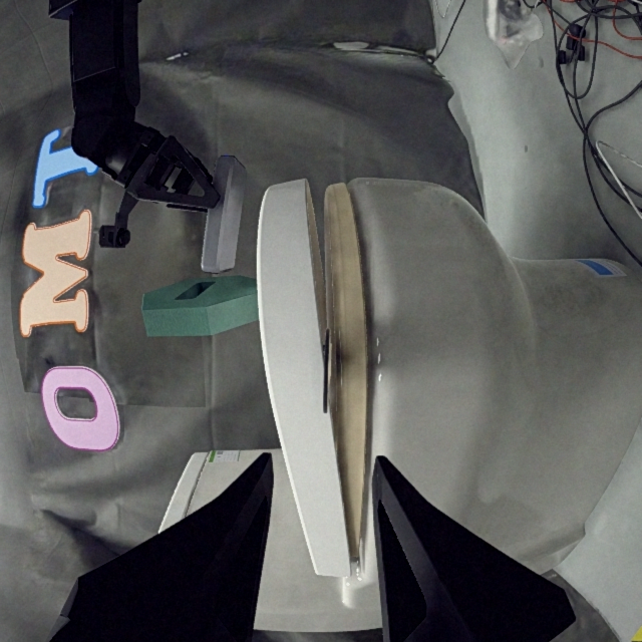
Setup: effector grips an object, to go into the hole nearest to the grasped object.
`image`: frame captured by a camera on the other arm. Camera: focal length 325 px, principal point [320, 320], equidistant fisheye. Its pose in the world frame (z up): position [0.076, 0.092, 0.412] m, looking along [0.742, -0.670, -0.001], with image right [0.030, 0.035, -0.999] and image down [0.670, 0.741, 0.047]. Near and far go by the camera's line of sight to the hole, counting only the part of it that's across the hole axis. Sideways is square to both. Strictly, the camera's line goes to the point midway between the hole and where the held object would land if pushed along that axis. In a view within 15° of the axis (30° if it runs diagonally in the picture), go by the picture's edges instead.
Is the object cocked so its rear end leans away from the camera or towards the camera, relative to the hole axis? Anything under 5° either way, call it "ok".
ok
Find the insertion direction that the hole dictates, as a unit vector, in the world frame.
[0.89, 0.45, 0.00]
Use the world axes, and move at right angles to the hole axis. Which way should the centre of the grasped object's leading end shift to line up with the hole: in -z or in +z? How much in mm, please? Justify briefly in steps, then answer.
Move right ≈ -26.5 mm, along [0.15, -0.31, -0.94]
Move away from the camera ≈ 2.3 mm, along [0.42, -0.84, 0.34]
z: -26.5 × -0.94 + 2.3 × 0.34 = 25.7 mm
Final answer: +z, 25.7 mm
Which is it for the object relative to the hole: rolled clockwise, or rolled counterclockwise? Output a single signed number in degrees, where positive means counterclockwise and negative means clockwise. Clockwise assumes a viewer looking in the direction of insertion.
1
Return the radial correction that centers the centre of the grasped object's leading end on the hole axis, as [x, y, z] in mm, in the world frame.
[-3.1, 6.2, 25.6]
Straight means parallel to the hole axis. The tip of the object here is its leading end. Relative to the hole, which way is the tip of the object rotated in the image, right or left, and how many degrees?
Left, 13 degrees
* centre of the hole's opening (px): [196, 289]
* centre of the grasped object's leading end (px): [218, 271]
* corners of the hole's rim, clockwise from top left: [172, 300], [197, 282], [216, 281], [194, 298]
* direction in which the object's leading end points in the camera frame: [-0.15, 0.97, 0.22]
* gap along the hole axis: 16.4 mm
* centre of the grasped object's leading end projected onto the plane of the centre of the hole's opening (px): [220, 286]
